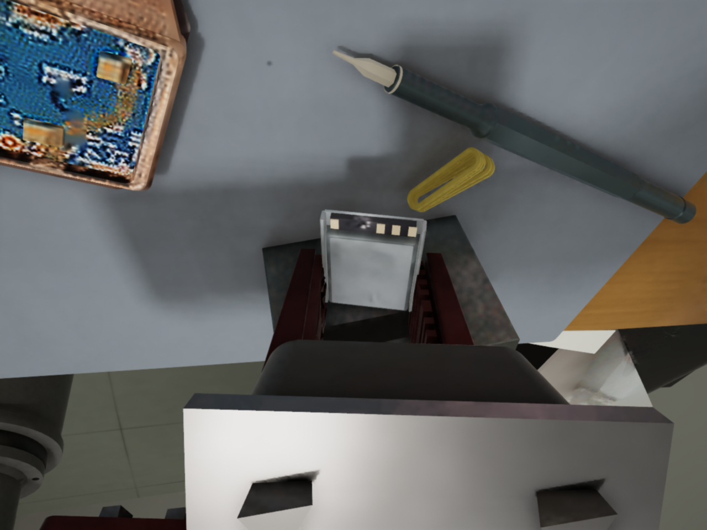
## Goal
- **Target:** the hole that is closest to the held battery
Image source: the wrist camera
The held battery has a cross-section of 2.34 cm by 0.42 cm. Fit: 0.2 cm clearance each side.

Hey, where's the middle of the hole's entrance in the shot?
(368, 331)

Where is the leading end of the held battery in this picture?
(368, 303)

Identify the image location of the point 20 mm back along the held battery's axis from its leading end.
(371, 253)

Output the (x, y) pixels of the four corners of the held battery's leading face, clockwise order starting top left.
(326, 293), (412, 303), (412, 314), (323, 304)

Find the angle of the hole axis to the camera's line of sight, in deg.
33°

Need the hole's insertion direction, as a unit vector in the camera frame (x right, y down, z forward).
[0.02, 0.65, 0.76]

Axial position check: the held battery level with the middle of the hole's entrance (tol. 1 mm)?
No

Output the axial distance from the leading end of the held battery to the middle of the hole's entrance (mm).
8 mm

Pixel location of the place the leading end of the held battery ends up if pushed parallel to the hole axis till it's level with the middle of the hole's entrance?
(368, 320)

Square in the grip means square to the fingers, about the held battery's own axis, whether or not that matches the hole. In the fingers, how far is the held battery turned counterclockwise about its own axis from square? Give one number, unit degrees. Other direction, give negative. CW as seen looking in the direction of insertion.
-6

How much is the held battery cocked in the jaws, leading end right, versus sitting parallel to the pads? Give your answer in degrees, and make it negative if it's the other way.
1

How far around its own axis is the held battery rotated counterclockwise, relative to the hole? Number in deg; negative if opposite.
-20

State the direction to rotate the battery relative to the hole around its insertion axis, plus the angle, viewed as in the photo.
counterclockwise, 20°

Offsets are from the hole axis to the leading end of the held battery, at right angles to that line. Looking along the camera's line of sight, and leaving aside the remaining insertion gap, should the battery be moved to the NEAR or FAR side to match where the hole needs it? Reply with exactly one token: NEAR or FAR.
NEAR

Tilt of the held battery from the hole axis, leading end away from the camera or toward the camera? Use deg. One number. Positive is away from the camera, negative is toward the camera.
0

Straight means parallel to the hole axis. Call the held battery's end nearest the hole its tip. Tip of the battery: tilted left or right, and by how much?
Left by 2°

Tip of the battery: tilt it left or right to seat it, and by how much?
Right by 2°
